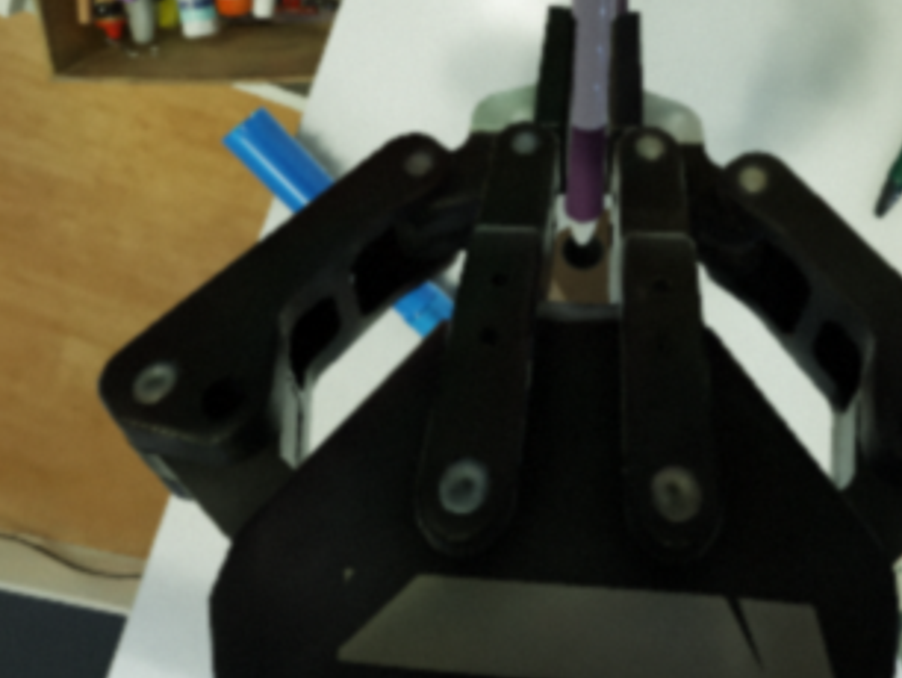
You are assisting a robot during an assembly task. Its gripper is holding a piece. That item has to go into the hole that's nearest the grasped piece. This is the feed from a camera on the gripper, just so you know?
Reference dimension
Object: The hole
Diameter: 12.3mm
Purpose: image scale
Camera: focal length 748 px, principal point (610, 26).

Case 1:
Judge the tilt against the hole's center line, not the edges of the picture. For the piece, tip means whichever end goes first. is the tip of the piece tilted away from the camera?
no

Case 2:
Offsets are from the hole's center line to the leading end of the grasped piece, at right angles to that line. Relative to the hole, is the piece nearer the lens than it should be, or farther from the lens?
Nearer
